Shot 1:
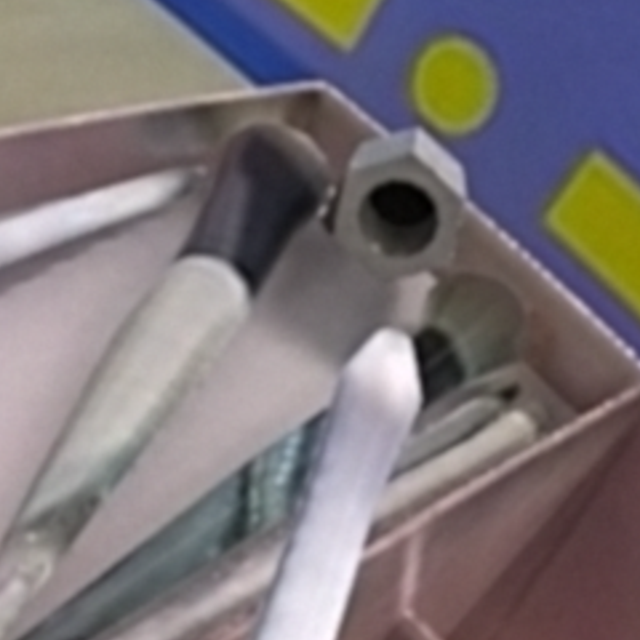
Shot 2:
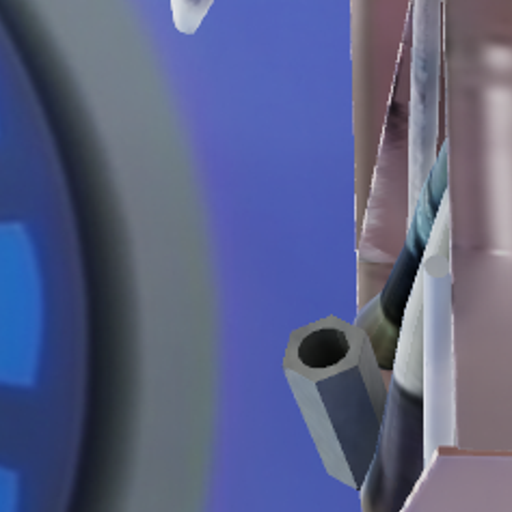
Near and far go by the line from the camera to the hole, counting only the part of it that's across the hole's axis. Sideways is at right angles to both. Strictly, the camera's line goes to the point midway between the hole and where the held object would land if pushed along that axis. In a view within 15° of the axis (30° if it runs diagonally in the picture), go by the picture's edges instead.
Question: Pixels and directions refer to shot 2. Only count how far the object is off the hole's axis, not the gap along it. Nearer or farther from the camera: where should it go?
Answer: nearer
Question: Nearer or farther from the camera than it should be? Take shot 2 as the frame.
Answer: farther
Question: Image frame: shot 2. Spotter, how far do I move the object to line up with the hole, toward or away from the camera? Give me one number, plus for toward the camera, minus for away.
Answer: +1.6 mm
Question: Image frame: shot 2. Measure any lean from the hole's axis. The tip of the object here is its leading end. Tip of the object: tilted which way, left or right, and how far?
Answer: 28° to the left
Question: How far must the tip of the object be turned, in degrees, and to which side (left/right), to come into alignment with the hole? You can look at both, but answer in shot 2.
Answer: 28 degrees, right
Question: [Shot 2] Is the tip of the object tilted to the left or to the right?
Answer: The tip is tilted to the left.
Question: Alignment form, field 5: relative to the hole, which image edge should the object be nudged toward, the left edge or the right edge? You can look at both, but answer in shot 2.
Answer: Right edge
